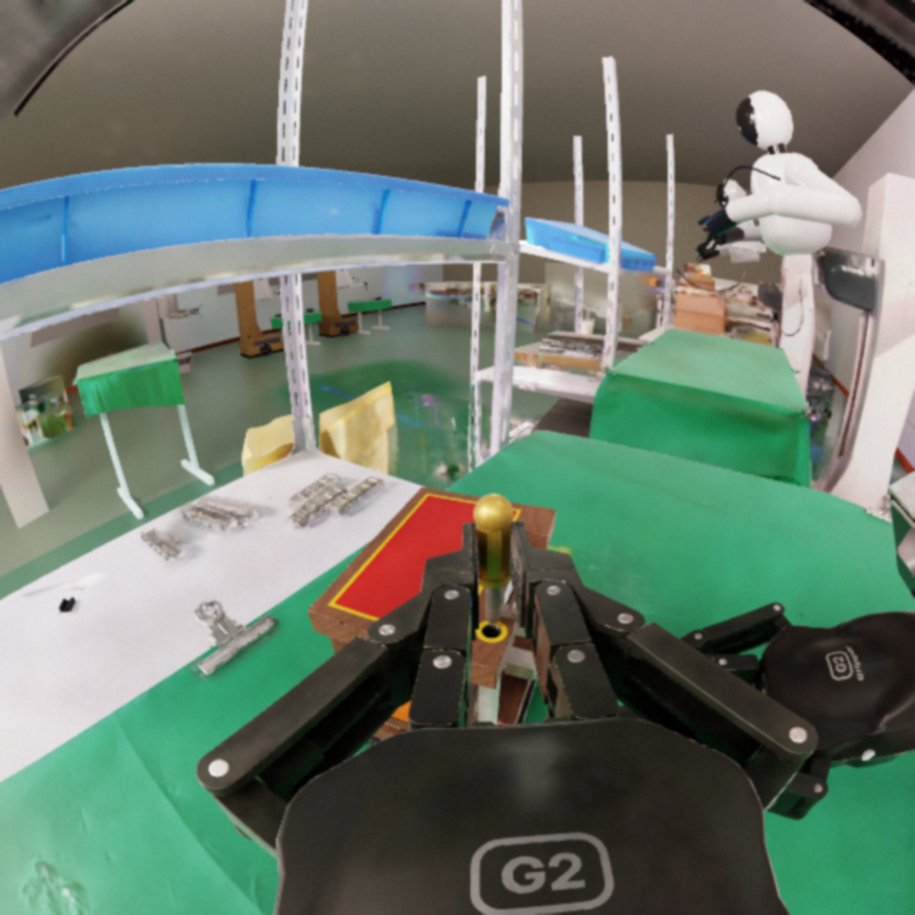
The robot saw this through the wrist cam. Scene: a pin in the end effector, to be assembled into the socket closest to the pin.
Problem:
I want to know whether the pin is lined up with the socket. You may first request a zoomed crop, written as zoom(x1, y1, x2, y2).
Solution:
zoom(440, 550, 590, 700)
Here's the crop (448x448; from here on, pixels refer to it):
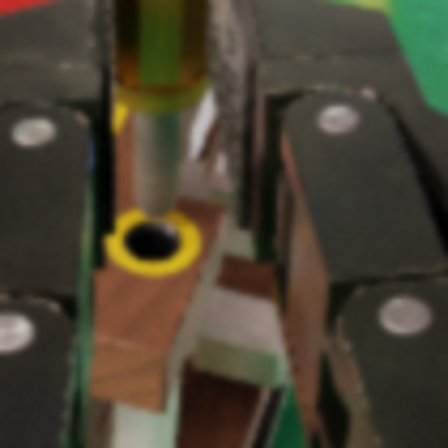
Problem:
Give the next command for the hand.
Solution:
Move the pin 4 mm to the near side. Then push it straight in.
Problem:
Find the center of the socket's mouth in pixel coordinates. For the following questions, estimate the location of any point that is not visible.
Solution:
(152,240)
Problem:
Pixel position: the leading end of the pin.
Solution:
(156,210)
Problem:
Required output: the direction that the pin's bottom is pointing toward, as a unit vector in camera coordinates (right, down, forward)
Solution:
[0.04, 0.91, 0.41]
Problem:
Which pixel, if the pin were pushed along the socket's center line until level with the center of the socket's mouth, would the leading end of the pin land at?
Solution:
(155,219)
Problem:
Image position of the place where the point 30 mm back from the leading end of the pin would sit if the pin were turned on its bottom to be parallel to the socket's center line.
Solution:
(162,46)
